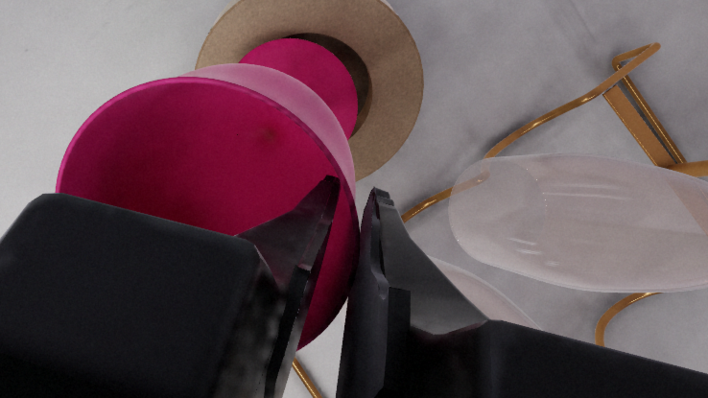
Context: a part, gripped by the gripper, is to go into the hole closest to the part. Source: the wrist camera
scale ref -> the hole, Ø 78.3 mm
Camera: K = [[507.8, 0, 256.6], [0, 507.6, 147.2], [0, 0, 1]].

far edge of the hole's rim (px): (307, 154)
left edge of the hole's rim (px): (241, 99)
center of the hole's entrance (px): (306, 97)
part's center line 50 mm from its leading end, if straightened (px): (289, 148)
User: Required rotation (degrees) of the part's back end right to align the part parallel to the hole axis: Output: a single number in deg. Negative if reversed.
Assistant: 8
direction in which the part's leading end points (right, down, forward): [0.21, -0.28, 0.94]
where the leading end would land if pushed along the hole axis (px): (289, 93)
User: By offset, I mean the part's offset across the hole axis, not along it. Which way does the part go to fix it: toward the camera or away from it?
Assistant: Away from the camera, 2 mm.
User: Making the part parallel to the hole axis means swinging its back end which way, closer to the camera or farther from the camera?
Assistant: farther
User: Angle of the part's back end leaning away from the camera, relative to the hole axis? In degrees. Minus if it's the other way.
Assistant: -12
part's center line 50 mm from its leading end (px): (274, 127)
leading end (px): (289, 106)
